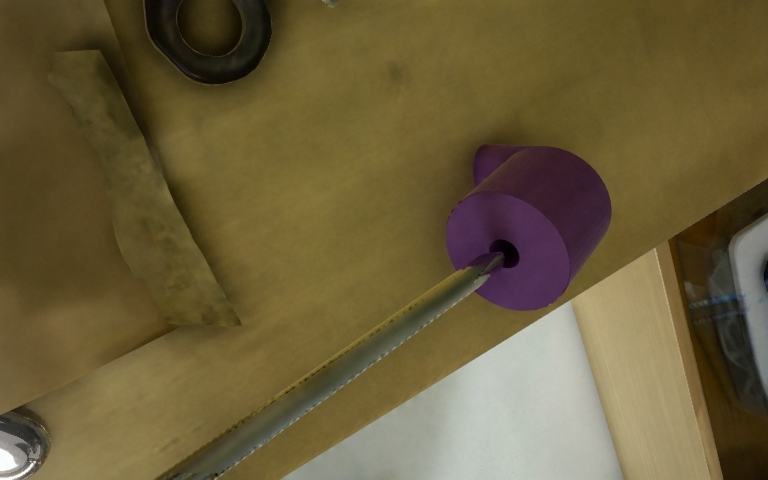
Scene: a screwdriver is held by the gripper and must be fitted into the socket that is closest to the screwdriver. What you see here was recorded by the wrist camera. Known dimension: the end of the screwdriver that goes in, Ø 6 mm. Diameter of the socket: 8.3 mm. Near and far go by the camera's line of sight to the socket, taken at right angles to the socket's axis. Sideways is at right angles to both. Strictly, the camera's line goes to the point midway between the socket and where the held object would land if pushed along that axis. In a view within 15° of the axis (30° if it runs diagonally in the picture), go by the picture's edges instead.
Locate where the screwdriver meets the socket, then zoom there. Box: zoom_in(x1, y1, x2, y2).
zoom_in(410, 220, 530, 340)
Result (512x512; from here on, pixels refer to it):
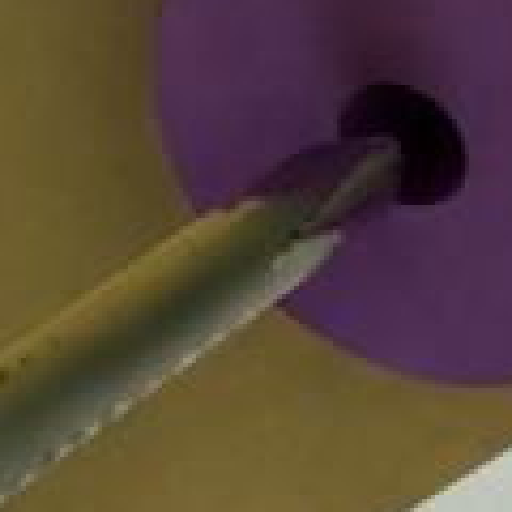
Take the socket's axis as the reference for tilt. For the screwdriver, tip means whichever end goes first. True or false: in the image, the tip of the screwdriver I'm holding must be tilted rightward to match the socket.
False
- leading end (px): (390, 151)
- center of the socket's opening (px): (401, 145)
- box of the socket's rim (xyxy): [337, 82, 467, 206]
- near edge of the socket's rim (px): (438, 104)
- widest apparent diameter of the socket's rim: 143 px
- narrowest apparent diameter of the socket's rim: 107 px
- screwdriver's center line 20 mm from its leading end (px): (171, 306)
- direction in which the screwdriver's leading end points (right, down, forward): [0.70, -0.40, 0.59]
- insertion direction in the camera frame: [0.57, -0.47, 0.68]
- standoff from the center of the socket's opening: 1.5 mm
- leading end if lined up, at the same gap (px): (390, 157)
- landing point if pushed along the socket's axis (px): (401, 138)
